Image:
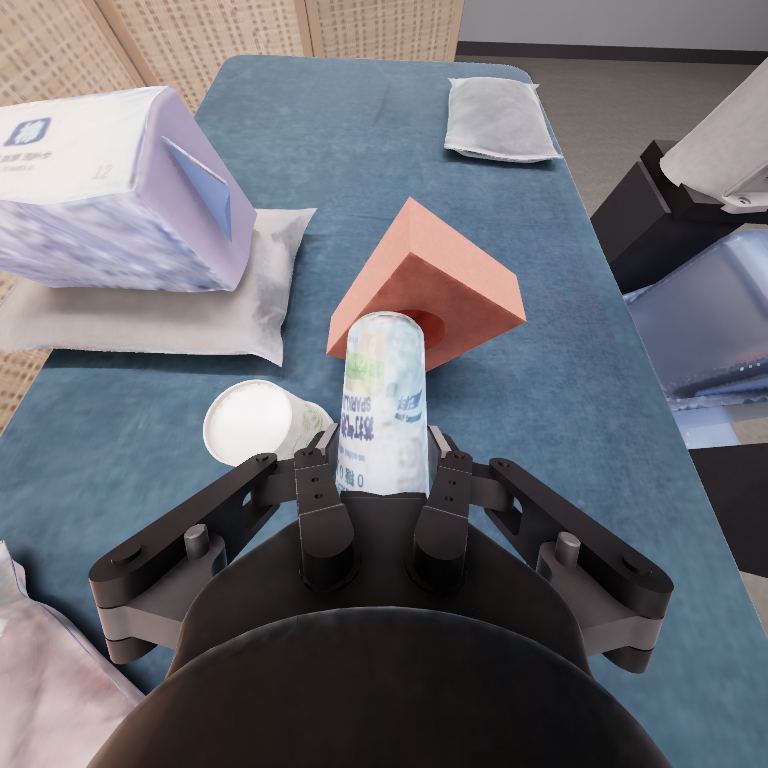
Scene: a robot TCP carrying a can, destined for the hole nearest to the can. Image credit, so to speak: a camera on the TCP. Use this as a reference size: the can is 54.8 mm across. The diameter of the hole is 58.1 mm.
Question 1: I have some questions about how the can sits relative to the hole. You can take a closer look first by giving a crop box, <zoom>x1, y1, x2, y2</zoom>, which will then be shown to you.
<zoom>220, 240, 540, 560</zoom>
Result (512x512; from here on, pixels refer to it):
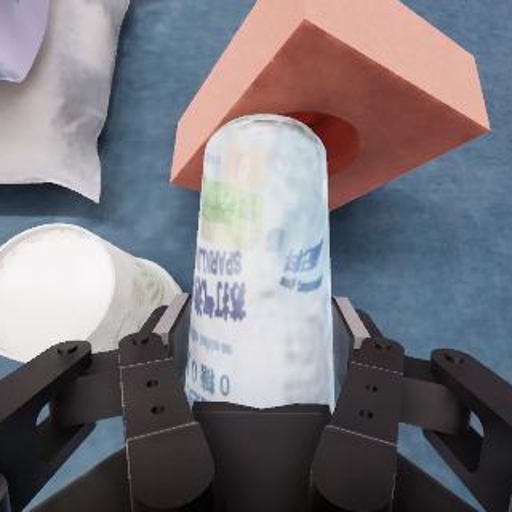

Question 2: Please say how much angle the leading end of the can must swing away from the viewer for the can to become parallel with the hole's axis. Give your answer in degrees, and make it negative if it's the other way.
2

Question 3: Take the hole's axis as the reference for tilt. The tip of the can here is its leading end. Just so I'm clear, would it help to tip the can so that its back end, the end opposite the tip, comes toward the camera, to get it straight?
Yes

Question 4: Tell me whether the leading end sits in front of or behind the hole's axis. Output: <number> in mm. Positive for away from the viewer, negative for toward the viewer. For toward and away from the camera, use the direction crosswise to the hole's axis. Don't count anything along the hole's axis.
-6.9

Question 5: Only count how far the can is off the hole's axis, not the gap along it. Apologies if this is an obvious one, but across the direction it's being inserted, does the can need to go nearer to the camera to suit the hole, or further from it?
further

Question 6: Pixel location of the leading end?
(265, 145)

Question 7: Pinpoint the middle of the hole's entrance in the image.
(299, 151)

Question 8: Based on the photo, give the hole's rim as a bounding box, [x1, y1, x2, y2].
[239, 111, 362, 180]

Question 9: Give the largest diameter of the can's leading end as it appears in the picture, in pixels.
106 px

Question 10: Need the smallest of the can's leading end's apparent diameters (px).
57 px

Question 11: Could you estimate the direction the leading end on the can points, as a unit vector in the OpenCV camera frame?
[0.03, -0.95, 0.32]

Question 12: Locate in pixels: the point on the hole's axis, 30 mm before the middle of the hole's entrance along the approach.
(300, 208)

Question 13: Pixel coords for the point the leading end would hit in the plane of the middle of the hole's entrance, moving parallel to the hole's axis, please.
(265, 142)

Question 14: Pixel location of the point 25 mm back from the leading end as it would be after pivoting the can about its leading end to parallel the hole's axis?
(264, 193)

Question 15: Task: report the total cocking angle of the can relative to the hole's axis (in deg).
2°
